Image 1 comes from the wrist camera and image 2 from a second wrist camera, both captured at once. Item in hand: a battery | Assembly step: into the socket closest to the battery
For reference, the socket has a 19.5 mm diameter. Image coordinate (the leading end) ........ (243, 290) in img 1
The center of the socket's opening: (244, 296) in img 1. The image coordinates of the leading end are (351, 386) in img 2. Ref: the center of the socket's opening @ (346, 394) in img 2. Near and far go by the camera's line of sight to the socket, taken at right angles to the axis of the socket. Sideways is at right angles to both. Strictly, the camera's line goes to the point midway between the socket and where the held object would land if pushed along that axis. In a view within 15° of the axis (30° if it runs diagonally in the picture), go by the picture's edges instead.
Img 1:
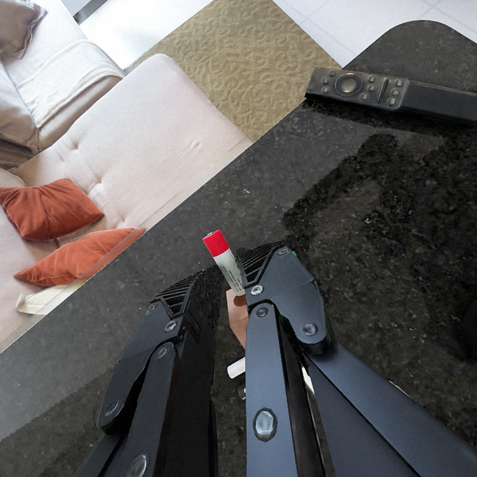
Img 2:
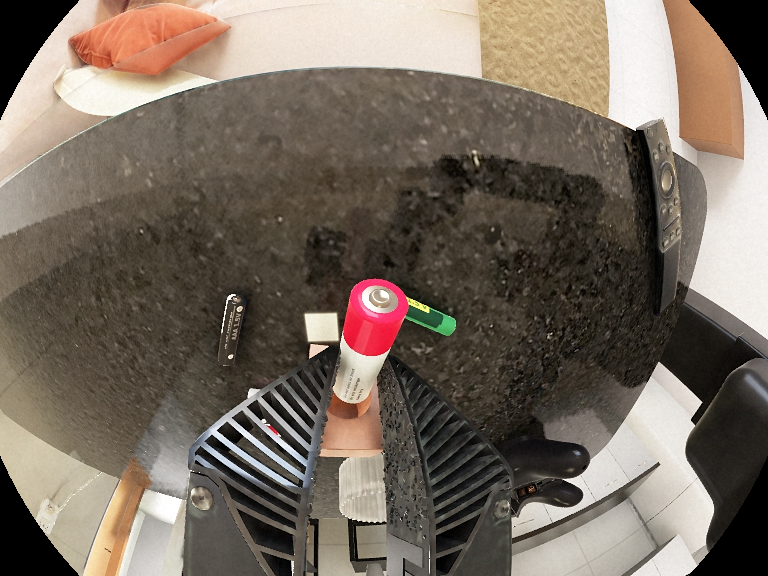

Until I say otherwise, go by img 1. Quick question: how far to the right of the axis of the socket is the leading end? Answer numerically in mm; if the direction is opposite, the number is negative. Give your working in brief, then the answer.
Leading end at (243, 290), socket at (244, 296)
Gap along the axis ≈ 4.3 mm
Pushed straight in, it lands at (245, 294)
Its miss has a component of 2.1 px to the right
Scale that way ≈ 1.32 px/mm
Offset = 2.1 / 1.32 = 1.6 mm
Final answer: +1.6

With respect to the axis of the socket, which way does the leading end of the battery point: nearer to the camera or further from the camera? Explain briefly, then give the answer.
If it were straight, the battery would be seen about 59° from end-on
It's seen about 65° from end-on
Its tail end leans 65 - 59 = 6° further from the camera, so its leading end points nearer to the camera
Final answer: nearer

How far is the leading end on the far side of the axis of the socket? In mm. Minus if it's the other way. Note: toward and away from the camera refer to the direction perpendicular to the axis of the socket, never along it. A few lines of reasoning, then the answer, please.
Img 1: leading end at (243, 290), socket at (244, 296)
Img 2: leading end at (351, 386), socket at (346, 394)
Let g be the gap along the axis, d the offset away from img 1's camera, and s the offset to the right in img 1
s ≈ 1.6 mm
In img 1 it looks 4.6 mm out along the axis: 0.84 g + 0.54 d = 4.6
In img 2 it looks 3.6 mm out along the axis: 0.32 g + 0.8 d + 0.5 s = 3.6
Solving: g = 4.3 mm, d = 1.8 mm
Final answer: +1.8

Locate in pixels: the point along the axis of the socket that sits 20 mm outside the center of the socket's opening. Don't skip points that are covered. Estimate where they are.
(232, 275)

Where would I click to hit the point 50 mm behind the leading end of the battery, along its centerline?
(210, 233)

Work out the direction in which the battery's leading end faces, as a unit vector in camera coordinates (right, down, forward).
[0.48, 0.86, 0.18]

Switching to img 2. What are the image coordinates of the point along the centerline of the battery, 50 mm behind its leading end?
(381, 296)

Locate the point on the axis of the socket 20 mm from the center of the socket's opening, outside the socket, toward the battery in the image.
(355, 376)

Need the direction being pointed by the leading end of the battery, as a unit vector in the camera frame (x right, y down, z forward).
[-0.22, 0.69, 0.69]

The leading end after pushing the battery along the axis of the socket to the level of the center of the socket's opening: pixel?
(349, 389)
